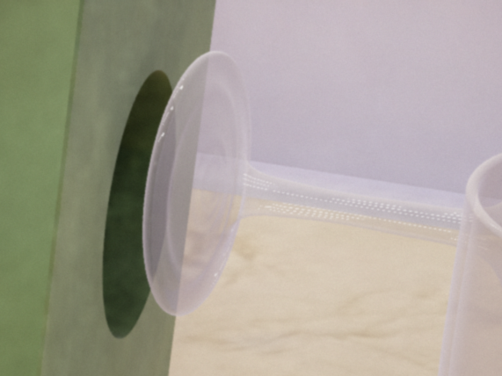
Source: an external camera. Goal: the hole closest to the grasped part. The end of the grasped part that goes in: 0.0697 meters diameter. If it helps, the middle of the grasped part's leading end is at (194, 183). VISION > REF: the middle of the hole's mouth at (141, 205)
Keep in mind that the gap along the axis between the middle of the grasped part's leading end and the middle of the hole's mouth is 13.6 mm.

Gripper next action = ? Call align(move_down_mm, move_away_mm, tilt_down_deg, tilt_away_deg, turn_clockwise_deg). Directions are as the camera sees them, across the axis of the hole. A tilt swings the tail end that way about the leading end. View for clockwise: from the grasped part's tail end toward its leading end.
align(7.7, 1.8, -1, 9, 0)
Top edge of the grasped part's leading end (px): (216, 51)
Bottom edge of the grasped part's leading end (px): (172, 315)
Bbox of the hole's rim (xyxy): [102, 70, 175, 338]
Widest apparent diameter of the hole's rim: 271 px
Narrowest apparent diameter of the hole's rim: 61 px
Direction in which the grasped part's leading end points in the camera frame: [-0.93, -0.17, 0.33]
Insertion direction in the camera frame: [-0.97, -0.15, 0.19]
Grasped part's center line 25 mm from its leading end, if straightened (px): (288, 197)
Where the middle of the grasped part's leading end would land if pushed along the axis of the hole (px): (144, 175)
